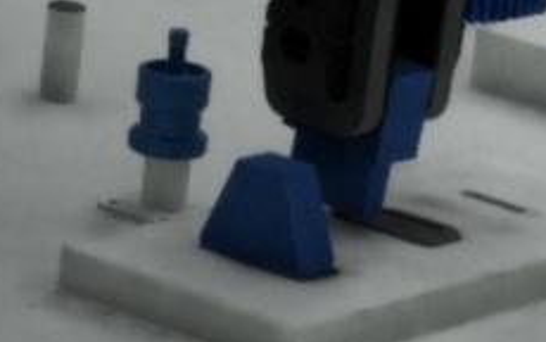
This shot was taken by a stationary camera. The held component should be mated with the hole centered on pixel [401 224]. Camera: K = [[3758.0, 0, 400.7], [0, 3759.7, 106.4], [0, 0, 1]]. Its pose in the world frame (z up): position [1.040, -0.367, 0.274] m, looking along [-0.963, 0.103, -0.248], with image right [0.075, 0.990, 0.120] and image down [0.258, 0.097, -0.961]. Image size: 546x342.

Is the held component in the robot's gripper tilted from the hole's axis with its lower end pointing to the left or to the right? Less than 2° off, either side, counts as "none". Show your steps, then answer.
Lower end at (336, 200)
10 mm back along its center line: (347, 146)
If it were straight, that would be at (342, 145)
The difference has a component of 5.2 px to the right
At about 5.75 px/mm, that's 5.2 / 5.75 = 0.9 mm
Its upper end leans asin(0.9 / 10) = 5° that way, so its lower end points to the left
Answer: Left

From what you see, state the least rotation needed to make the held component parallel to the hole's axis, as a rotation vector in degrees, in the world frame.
[5, -3, 0]

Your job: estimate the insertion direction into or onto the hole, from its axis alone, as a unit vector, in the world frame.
[0.00, 0.00, -1.00]

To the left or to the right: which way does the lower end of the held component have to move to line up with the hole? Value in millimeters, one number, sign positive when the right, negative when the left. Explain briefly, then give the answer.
Lower end at (336, 200), hole at (401, 224)
Gap along the axis ≈ 3.1 mm
Pushed straight in, it lands at (334, 217)
Its miss has a component of 67.9 px to the left
Scale that way ≈ 5.72 px/mm
Offset = 67.9 / 5.72 = 11.9 mm
Answer: 11.9

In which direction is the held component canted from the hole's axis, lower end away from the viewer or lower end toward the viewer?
Away

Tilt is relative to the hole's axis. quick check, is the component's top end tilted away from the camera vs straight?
no

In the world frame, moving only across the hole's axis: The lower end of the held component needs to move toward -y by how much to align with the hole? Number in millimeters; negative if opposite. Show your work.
Move to the right ≈ 11.9 mm, along [0.10, 0.99, 0.00]
Move away from the viewer ≈ 0.4 mm, along [-0.99, 0.10, 0.00]
y: 11.9 × 0.99 + 0.4 × 0.1 = 11.8 mm
Answer: -11.8

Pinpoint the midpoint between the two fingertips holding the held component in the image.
(359, 74)

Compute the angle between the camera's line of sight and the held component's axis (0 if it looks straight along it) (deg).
71

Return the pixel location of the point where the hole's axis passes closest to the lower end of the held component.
(403, 208)
